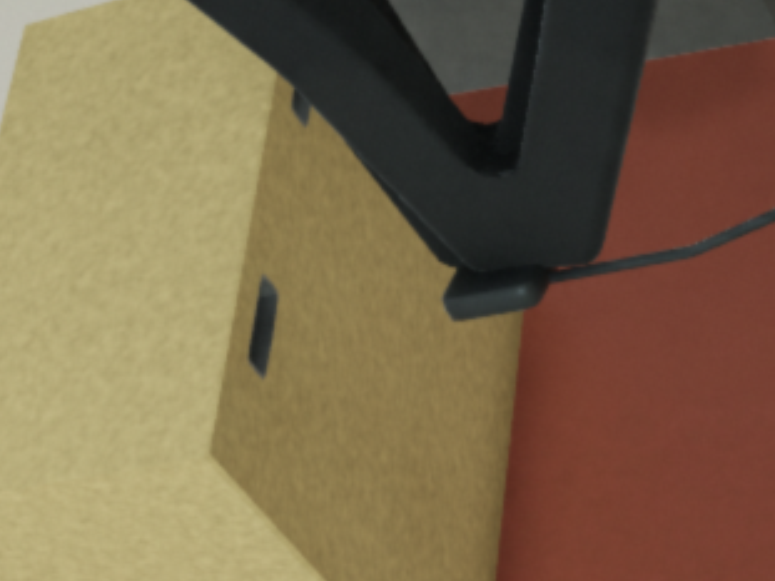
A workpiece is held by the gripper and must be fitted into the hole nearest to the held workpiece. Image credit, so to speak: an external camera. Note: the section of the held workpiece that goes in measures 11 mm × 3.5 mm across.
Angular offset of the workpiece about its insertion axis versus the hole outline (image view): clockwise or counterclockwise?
clockwise
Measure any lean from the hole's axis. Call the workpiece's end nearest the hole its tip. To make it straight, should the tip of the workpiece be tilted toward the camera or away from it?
The tip should be tilted 3° toward the camera.
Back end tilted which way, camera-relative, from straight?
Toward the camera.
